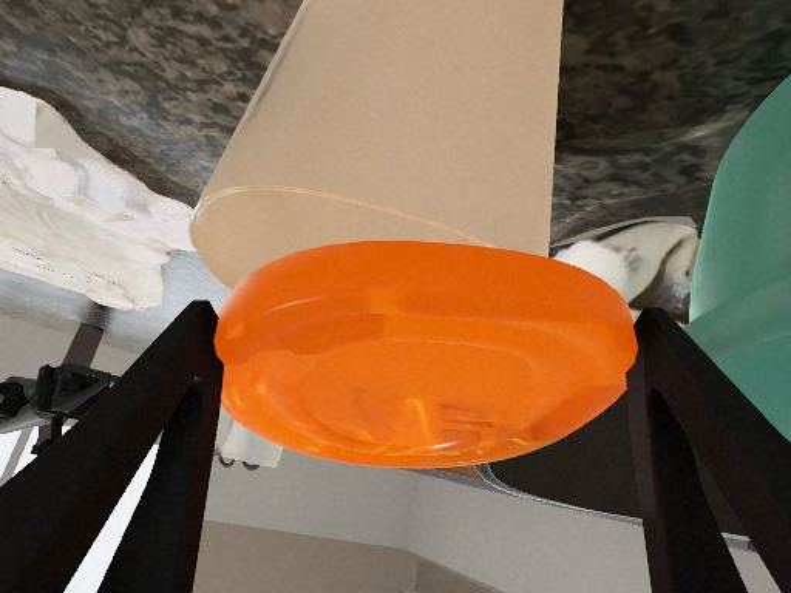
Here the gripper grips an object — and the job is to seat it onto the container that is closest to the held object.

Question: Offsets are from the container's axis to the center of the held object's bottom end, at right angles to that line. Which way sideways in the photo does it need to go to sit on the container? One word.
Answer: left
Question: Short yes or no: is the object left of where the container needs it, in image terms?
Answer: No
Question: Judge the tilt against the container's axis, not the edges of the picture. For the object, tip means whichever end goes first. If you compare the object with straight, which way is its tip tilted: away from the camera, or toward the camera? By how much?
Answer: Away from the camera, 13 degrees
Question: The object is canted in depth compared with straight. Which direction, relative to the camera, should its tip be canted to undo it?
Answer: Toward the camera
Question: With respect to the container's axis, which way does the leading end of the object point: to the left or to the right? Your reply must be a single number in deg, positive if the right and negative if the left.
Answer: -10
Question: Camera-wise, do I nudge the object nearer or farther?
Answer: nearer
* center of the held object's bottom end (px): (405, 380)
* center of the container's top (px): (357, 301)
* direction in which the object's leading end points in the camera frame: [0.04, -0.86, 0.50]
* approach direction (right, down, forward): [0.23, -0.92, 0.31]
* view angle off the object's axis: 69°
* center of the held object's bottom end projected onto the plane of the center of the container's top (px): (419, 319)
